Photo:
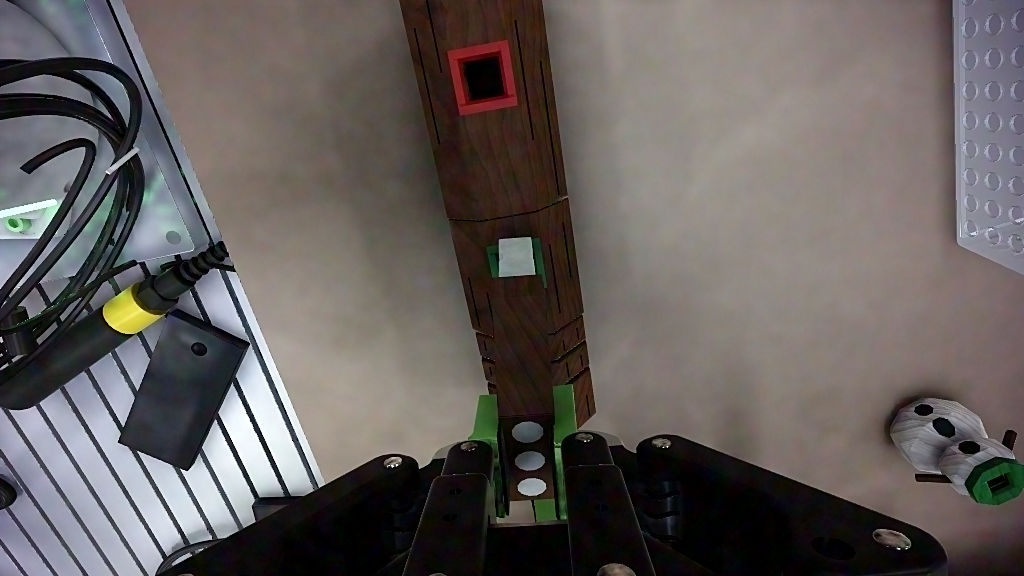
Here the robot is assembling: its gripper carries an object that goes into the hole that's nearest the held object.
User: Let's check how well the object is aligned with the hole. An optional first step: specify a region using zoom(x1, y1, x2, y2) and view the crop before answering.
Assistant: zoom(420, 160, 590, 330)
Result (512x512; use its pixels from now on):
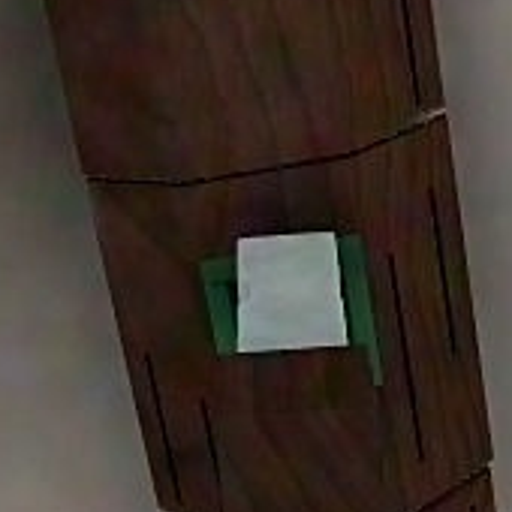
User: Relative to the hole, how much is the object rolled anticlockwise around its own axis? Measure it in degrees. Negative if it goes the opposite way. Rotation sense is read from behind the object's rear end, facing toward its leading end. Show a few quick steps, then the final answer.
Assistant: Across its leading end, its midline runs from [248, 267] to [327, 261]
Matched to the hole, that would run from [249, 271] to [327, 258]
So it's rolled about 6° clockwise
=> -6
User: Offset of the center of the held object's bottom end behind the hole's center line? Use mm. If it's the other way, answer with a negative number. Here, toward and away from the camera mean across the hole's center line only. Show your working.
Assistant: Leading end at [288, 264], hole at [292, 324]
Gap along the axis ≈ 3.8 mm
Pushed straight in, it lands at [287, 256]
Its miss has a component of 67.8 px toward the viewer
Scale that way ≈ 7.35 px/mm
Offset = 67.8 / 7.35 = 9.2 mm
=> -9.2
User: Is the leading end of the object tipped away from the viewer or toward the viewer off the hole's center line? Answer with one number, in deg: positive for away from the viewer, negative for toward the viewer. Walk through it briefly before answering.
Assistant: Leading end at [288, 264]
30 mm back along its center line: [296, 397]
If it were straight, that would be at [294, 341]
The difference has a component of 57.7 px away from the viewer
At about 8.62 px/mm, that's 57.7 / 8.62 = 6.7 mm
Its rear end leans asin(6.7 / 30) = 13° that way, so its leading end points toward the viewer
=> -13
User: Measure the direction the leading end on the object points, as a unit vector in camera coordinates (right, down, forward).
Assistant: [-0.02, -0.55, 0.83]
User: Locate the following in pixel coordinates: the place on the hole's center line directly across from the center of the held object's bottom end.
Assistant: [293, 333]
